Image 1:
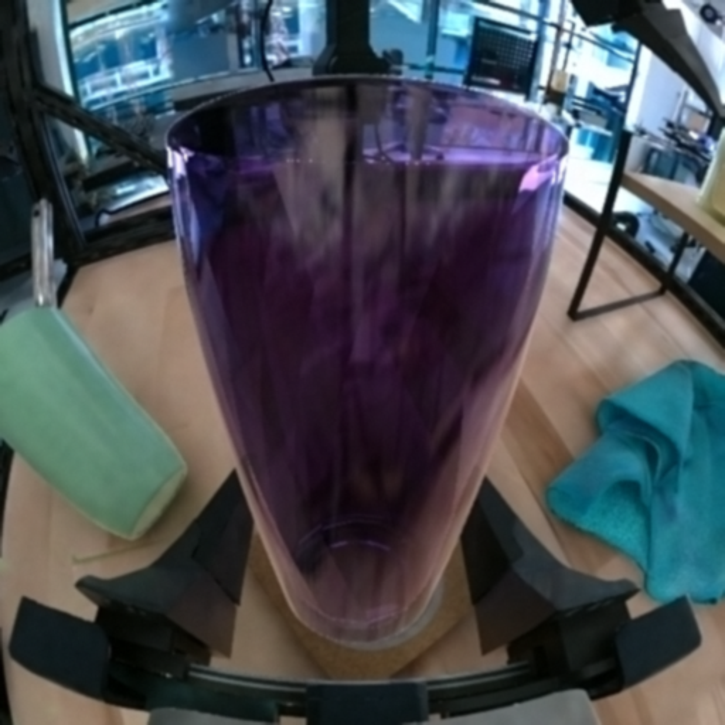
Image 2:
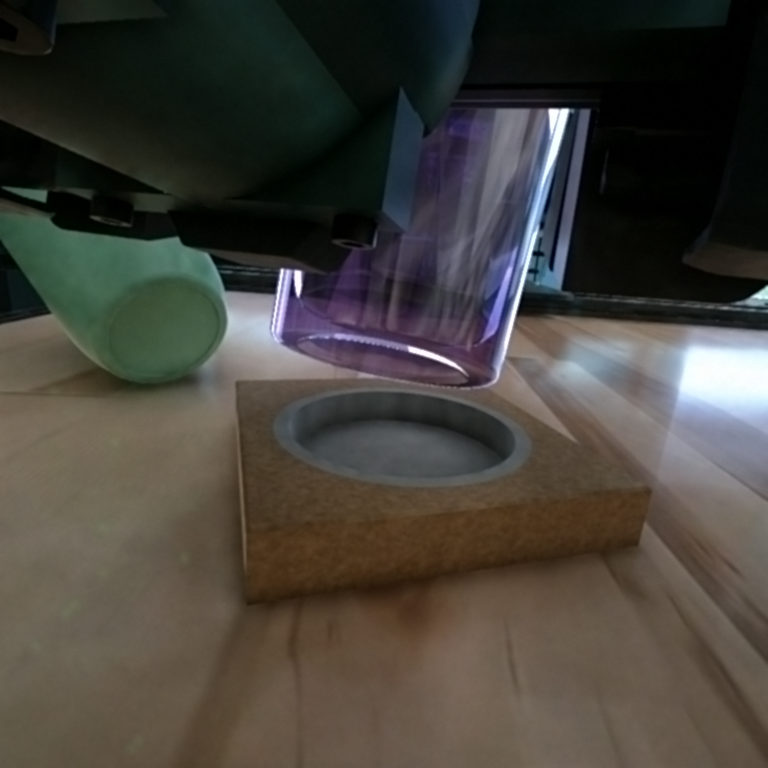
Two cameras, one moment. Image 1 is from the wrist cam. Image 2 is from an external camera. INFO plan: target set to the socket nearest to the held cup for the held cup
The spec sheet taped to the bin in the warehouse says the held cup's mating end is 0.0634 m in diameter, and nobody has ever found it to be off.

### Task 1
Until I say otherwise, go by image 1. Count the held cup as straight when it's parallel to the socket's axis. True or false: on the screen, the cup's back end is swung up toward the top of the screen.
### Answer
True
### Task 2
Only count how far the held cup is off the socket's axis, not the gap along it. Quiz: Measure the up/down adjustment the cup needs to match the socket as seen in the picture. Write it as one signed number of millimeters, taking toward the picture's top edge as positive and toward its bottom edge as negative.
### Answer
+4.6 mm
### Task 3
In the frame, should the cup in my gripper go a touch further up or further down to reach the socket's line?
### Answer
up
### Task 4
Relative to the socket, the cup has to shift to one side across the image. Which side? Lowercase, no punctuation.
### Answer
right
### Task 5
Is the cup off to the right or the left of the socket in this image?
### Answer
The left
